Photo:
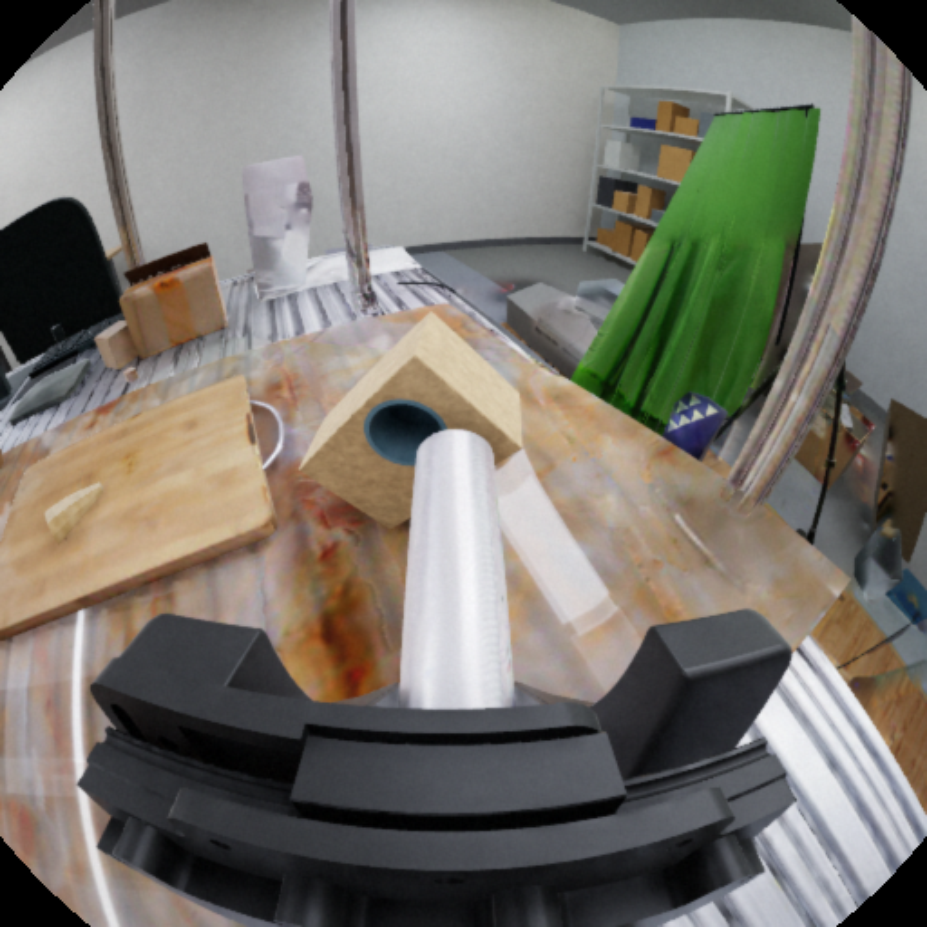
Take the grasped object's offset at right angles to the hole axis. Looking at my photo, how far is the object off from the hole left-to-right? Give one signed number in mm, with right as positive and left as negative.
+28.8 mm
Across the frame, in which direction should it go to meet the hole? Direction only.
left
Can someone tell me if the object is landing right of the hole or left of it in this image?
It's landing right of it.
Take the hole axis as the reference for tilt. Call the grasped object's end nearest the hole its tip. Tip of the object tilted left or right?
Left
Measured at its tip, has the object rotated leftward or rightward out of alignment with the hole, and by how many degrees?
Leftward, 6°
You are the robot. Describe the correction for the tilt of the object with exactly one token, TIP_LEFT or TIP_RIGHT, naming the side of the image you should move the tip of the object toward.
TIP_RIGHT
